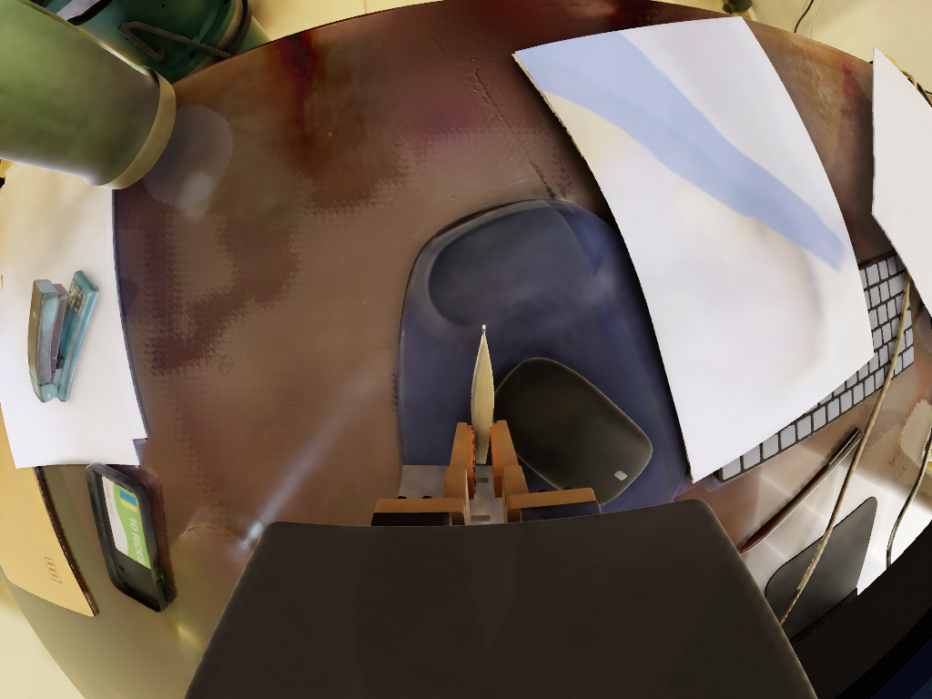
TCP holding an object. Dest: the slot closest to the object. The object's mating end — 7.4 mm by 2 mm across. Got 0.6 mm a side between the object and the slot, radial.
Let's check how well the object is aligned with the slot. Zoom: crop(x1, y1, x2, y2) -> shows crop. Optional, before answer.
crop(430, 390, 530, 490)
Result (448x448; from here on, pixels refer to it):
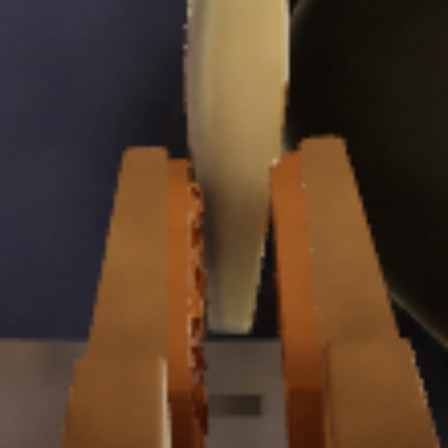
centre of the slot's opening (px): [226, 405]
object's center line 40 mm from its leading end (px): [237, 6]
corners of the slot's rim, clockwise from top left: [186, 394], [265, 393], [266, 417], [186, 417]
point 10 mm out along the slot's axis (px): [227, 349]
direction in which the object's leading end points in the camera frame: [0.00, 0.89, 0.45]
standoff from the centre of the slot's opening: 13.8 mm
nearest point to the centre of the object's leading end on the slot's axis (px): [228, 327]
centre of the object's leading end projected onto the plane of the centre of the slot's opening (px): [227, 405]

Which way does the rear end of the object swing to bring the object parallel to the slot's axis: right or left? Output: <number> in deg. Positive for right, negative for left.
-0.2

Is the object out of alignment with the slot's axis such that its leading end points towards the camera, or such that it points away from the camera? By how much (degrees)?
towards, 8.0 deg

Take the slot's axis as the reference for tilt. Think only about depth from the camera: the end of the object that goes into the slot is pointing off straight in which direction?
Toward the camera

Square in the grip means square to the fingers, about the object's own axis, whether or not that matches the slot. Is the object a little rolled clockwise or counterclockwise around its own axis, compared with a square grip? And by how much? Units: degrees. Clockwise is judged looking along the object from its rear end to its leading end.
clockwise, 1.5 deg

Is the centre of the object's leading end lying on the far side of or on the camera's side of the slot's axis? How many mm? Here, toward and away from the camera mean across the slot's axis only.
0.0 mm

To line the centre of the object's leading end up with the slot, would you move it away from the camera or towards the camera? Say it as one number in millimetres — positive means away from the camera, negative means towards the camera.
0.0
